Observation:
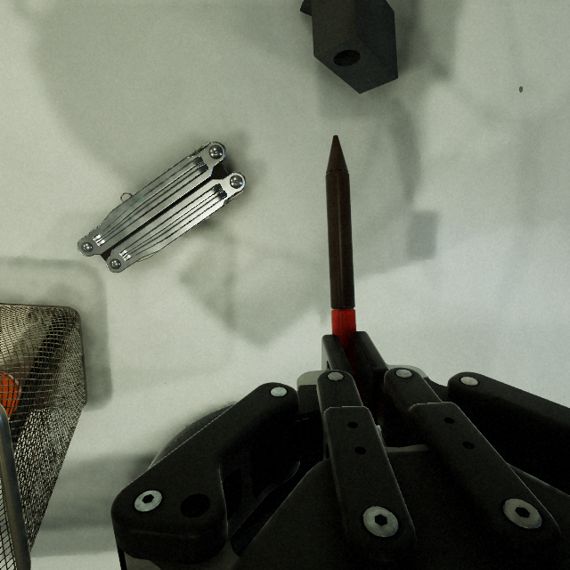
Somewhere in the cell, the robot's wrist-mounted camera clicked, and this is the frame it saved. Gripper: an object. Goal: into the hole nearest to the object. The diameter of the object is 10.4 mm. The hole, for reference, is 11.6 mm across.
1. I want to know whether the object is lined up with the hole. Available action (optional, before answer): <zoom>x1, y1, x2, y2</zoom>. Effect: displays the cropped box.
<zoom>220, 0, 450, 230</zoom>
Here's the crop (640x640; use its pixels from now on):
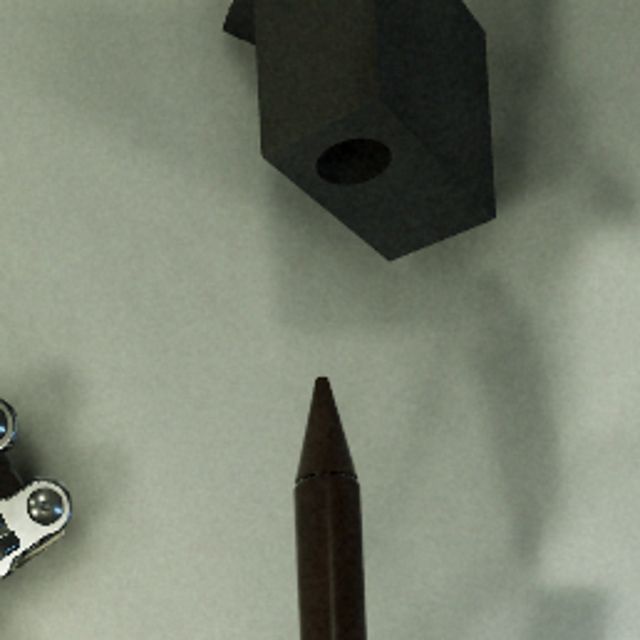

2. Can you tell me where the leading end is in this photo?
(321, 378)

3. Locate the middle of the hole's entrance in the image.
(353, 162)

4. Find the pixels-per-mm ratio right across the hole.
6.5

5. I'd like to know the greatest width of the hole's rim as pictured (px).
77

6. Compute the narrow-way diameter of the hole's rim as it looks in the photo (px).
45

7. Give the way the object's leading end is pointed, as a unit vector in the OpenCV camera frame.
[-0.04, -1.00, 0.02]

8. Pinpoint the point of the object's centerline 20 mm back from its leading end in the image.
(327, 506)

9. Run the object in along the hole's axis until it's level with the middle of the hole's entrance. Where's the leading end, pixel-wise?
(310, 165)

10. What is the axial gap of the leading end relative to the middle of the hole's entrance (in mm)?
33.9

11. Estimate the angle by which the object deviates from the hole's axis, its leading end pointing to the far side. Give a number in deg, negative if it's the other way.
-1.1
